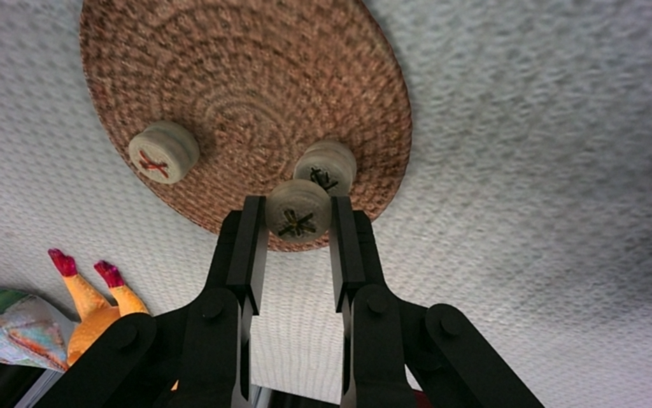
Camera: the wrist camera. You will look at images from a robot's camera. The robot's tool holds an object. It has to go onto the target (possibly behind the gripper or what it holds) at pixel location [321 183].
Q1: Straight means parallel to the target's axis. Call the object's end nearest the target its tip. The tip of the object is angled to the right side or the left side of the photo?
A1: It is angled to the left side.
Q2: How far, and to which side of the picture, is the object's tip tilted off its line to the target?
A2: 10° to the left
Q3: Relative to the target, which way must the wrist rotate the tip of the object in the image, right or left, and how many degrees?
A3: Right, 10 degrees
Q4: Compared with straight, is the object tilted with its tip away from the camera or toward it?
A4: It's tilted with its tip away from the camera.
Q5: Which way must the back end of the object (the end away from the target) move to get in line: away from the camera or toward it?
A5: Away from the camera
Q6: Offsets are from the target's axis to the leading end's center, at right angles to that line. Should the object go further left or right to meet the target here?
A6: right
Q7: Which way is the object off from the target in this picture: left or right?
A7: left
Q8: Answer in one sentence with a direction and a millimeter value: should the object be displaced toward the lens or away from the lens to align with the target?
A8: It should be displaced 3.4 mm toward the lens.
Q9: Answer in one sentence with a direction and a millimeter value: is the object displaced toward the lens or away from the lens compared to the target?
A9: It is displaced 3.4 mm away from the lens.
